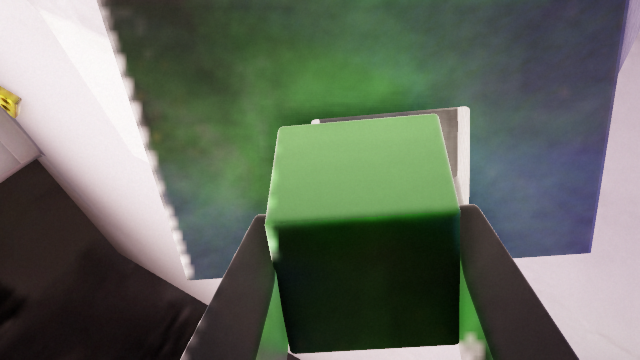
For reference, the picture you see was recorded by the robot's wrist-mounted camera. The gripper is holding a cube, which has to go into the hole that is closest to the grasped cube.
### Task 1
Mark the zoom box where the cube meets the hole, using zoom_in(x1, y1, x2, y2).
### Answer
zoom_in(140, 0, 500, 360)
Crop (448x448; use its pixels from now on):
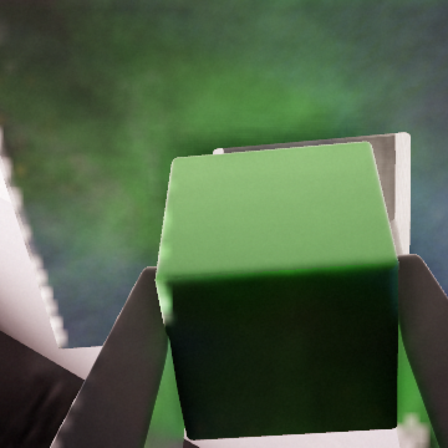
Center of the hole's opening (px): (315, 219)
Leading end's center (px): (278, 228)
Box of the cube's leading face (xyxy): [171, 138, 374, 306]
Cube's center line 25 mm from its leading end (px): (283, 348)
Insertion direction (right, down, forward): [0.02, -0.60, 0.80]
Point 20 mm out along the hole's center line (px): (324, 311)
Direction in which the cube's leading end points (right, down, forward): [0.02, -0.57, 0.82]
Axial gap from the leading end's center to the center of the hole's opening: 0.46 cm
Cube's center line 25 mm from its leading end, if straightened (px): (283, 353)
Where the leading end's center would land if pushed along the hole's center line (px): (277, 209)

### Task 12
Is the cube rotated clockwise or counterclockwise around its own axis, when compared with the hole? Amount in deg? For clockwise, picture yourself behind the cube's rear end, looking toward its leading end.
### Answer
0°

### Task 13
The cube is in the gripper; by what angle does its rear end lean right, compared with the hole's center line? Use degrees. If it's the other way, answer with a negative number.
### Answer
0

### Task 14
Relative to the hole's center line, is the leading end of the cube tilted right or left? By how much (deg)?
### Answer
0°

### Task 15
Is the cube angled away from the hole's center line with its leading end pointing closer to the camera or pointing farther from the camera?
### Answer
Farther

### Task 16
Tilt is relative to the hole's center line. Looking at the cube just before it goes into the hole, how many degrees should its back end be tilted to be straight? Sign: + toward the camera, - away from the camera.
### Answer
-2°

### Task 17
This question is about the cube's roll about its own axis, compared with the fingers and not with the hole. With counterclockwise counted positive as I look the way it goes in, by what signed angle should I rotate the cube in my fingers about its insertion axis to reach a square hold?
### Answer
-2°

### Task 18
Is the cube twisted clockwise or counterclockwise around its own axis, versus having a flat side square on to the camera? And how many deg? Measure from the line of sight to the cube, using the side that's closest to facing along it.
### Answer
Counterclockwise, 2°

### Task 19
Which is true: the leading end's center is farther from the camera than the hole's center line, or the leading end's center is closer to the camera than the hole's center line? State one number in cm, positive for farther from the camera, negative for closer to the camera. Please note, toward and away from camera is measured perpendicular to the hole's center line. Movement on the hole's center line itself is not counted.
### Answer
-0.24

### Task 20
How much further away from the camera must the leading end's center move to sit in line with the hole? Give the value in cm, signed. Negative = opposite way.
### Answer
0.24

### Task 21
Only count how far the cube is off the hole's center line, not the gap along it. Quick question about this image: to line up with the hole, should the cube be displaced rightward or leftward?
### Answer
It should be displaced rightward.

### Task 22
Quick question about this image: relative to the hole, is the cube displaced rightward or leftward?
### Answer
It's displaced leftward.
